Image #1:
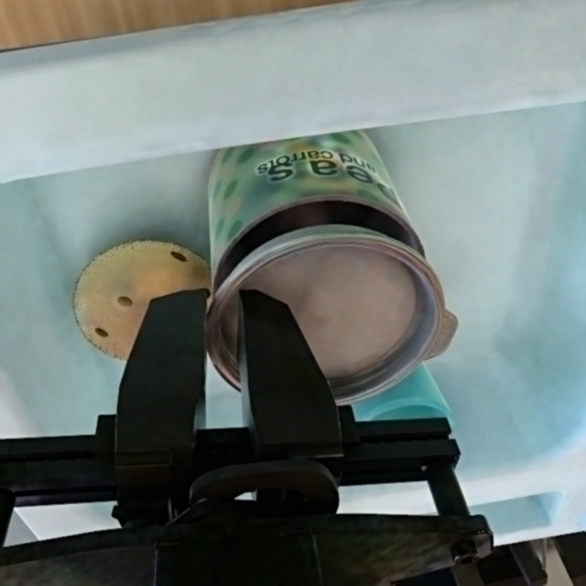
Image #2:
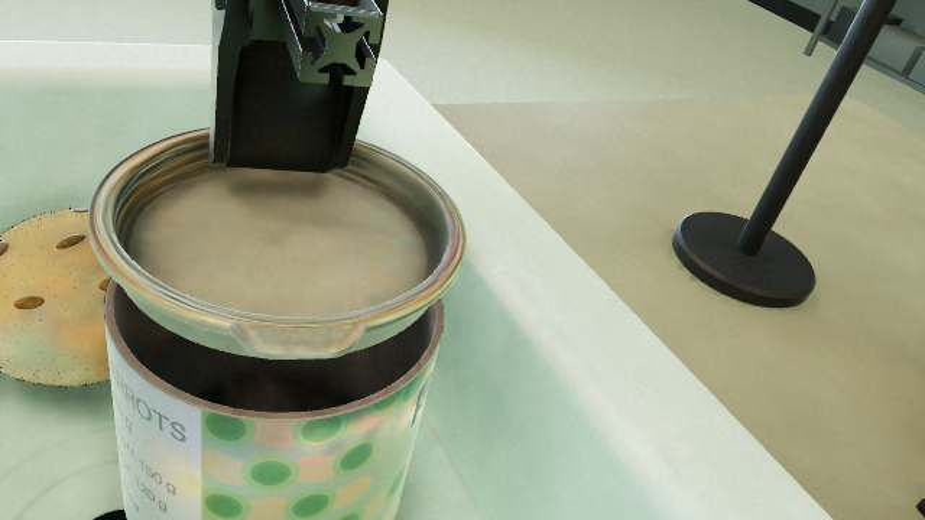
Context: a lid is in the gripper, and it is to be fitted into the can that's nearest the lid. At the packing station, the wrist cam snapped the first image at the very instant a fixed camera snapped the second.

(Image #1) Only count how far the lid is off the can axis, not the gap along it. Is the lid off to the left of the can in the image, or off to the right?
It's off to the left.
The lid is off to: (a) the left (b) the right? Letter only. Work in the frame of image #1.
a
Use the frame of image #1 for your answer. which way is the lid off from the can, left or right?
left
